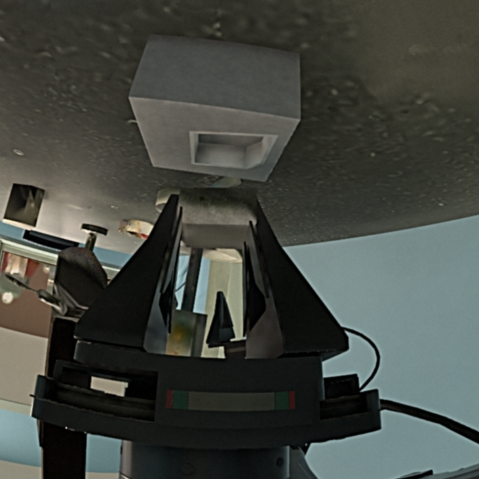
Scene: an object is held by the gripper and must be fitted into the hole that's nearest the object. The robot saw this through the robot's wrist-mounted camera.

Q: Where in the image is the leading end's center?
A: [215, 199]

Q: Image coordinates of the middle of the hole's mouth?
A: [229, 151]

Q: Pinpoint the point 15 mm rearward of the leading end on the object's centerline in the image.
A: [214, 230]

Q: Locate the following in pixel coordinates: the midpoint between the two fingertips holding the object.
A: [215, 208]

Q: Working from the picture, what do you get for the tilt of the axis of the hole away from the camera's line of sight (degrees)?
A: 65

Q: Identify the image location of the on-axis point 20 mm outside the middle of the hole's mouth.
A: [224, 188]

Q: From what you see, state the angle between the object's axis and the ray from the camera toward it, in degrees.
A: 72

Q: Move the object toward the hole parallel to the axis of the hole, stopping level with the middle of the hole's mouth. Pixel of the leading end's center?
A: [222, 150]

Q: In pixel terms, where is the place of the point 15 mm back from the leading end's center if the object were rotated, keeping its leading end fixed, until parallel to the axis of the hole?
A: [211, 229]

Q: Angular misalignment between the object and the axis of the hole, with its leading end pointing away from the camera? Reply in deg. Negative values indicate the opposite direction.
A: 1

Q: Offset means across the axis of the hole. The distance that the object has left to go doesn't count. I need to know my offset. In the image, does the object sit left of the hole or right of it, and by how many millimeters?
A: Left of it, 3.4 mm

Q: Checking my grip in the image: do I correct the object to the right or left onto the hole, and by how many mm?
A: Right, 3.4 mm
